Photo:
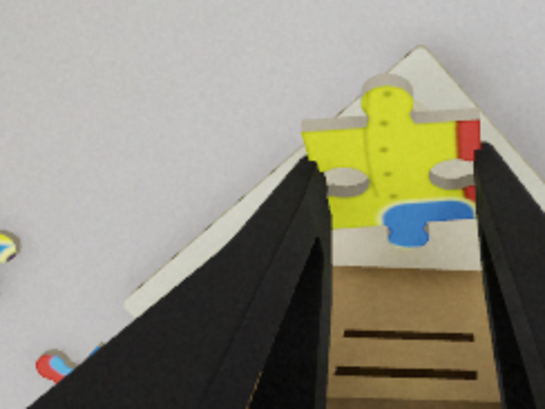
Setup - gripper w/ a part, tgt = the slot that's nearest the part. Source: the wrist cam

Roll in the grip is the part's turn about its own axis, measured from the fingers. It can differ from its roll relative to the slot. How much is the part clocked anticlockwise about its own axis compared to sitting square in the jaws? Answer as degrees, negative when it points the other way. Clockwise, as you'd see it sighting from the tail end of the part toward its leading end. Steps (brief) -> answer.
Across its leading end, its midline runs from (394, 244) to (425, 242)
Square in the fingers, that would run from (394, 245) to (425, 242)
So it's rolled about 0°
So: 0
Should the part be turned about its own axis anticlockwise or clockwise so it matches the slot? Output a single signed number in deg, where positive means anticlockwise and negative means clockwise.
-3
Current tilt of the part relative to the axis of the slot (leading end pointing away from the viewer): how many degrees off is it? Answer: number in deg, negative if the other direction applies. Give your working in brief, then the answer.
If it were straight, the part would be seen about 65° from end-on
It's seen about 32° from end-on
Its tail end leans 65 - 32 = 33° toward the viewer, so its leading end points away from the viewer
So: 33
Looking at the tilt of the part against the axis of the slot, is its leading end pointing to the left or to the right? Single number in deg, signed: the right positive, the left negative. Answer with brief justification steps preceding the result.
Leading end at (410, 243)
30 mm back along its center line: (395, 151)
If it were straight, that would be at (415, 99)
The difference has a component of 17.1 px to the left
At about 5.57 px/mm, that's 17.1 / 5.57 = 3.1 mm
Its tail end leans asin(3.1 / 30) = 6° that way, so its leading end points to the right
So: 6
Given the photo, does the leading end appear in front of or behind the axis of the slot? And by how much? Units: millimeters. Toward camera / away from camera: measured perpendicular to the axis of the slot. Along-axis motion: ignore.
behind, 3.8 mm
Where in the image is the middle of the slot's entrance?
(406, 373)
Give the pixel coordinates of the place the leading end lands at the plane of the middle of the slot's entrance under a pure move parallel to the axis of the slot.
(405, 362)
